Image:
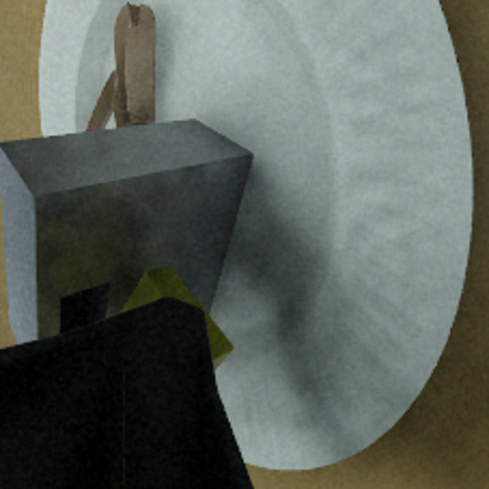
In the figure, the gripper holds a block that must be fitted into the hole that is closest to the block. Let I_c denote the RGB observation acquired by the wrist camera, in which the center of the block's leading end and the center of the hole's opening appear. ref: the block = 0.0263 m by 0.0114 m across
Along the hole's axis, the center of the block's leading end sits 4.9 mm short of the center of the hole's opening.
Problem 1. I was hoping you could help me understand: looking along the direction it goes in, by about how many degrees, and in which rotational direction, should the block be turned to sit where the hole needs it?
15° counterclockwise
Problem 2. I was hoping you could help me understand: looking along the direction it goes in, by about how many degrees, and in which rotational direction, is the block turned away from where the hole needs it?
15° clockwise
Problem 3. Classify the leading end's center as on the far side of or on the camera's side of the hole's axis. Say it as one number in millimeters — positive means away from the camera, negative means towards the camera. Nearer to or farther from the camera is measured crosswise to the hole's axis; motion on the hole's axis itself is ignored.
-1.6
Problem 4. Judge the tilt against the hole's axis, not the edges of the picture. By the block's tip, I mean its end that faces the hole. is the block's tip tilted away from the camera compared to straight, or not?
no
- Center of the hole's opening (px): [83, 324]
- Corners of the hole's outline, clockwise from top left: [60, 298], [109, 281], [103, 346], [59, 365]
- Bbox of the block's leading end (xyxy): [112, 264, 170, 323]
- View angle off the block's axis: 68°
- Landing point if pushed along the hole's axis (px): [133, 284]
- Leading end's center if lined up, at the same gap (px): [90, 335]
